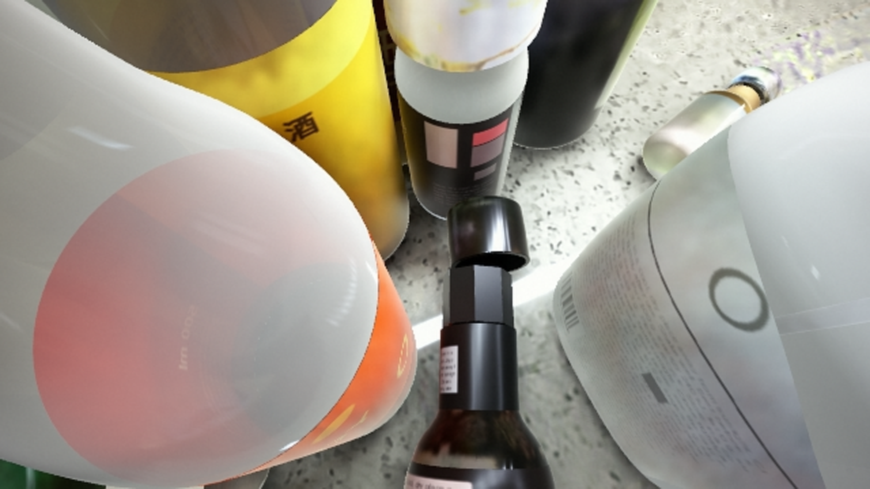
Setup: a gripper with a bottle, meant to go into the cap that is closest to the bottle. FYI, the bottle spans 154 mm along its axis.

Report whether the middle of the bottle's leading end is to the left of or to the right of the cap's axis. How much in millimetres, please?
Left, 6.0 mm

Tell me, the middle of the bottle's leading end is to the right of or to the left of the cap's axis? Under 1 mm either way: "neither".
Left

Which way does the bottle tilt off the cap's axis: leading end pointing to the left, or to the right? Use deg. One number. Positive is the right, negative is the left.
5

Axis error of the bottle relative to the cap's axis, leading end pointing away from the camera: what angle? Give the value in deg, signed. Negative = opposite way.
2

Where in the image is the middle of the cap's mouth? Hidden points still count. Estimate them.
[490, 264]

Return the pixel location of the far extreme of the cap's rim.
[490, 274]

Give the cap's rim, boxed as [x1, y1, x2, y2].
[455, 253, 525, 274]

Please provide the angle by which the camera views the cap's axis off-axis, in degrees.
74°

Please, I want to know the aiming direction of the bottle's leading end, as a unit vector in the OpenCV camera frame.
[0.02, -0.93, 0.35]

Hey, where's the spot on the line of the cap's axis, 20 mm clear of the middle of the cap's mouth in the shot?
[495, 312]

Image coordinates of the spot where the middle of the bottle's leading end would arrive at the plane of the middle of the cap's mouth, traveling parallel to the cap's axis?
[475, 264]
